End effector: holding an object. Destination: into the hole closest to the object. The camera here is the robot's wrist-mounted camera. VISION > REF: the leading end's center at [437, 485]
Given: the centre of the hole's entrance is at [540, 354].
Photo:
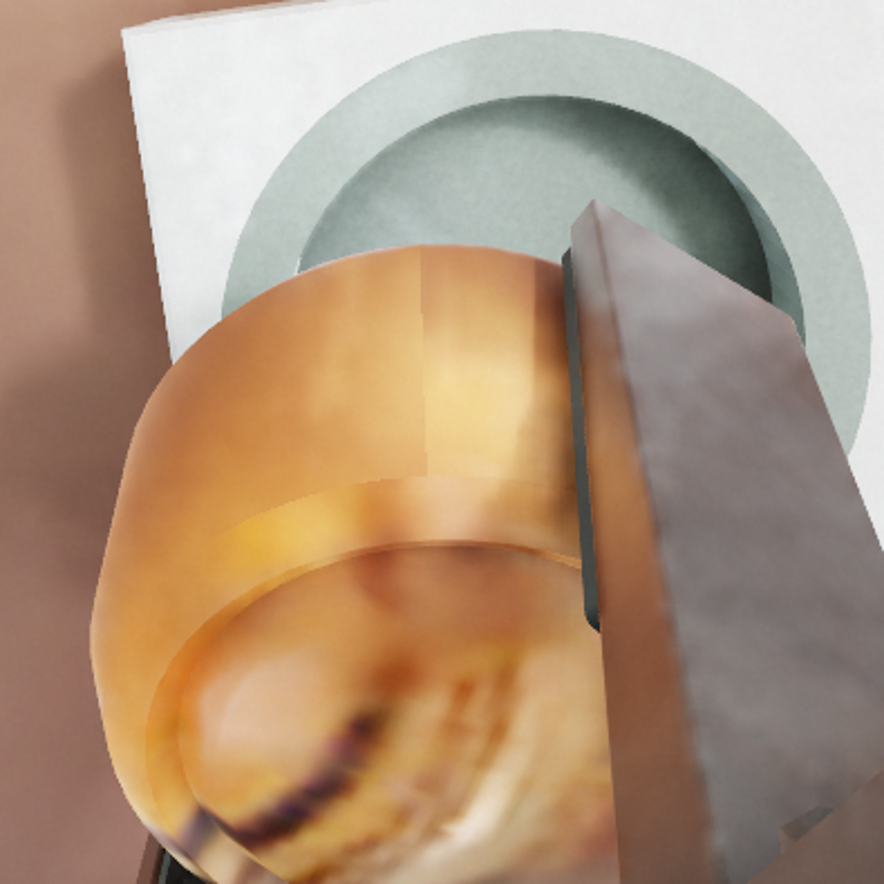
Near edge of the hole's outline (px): [498, 98]
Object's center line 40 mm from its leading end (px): [448, 781]
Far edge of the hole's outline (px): [579, 597]
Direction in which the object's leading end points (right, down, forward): [0.06, -0.52, 0.85]
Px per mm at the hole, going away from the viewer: 7.3
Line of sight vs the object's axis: 40°
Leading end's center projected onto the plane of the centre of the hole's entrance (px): [434, 391]
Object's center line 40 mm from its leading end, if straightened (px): [444, 640]
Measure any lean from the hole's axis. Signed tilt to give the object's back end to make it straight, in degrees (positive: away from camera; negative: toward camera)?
-21°
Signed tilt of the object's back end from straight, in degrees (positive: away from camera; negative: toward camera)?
+21°
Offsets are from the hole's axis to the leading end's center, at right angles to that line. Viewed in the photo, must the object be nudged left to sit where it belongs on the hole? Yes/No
No
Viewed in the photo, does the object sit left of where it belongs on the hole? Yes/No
Yes
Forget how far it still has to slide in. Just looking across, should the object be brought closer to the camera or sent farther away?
closer
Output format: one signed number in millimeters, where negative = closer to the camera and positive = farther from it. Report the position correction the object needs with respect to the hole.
-2.8
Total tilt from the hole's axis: 21°
